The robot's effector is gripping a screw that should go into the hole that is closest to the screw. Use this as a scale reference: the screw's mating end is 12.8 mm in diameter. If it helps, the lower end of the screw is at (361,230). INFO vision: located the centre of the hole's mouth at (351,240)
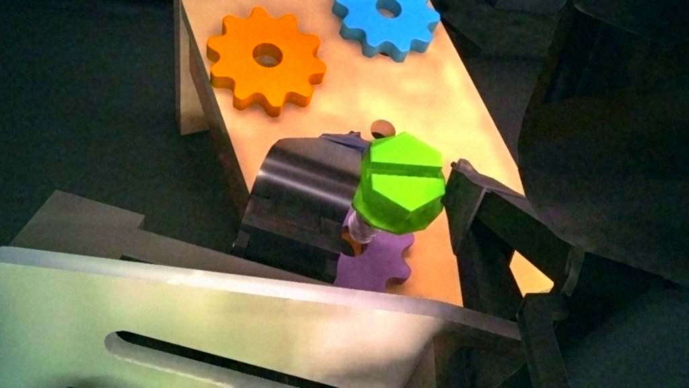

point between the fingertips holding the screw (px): (406,157)
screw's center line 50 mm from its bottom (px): (400,183)
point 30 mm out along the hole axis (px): (370,210)
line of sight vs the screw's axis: 24 degrees
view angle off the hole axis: 25 degrees
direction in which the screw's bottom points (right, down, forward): [-0.23, 0.36, 0.90]
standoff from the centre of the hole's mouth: 2.5 mm
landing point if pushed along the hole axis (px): (359,233)
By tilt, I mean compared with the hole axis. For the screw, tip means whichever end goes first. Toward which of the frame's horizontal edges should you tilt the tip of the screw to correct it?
Toward the bottom edge
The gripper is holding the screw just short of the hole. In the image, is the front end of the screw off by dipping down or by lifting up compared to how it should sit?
up
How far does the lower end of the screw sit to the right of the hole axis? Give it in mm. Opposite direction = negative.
3.5
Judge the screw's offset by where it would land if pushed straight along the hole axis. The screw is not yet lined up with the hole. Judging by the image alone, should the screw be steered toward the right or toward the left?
Toward the left
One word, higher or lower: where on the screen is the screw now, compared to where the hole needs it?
higher
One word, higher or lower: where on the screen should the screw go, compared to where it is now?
lower
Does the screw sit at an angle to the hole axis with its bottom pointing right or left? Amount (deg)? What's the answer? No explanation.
left, 1 degree
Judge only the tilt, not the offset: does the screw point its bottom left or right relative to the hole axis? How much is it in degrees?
left, 1 degree
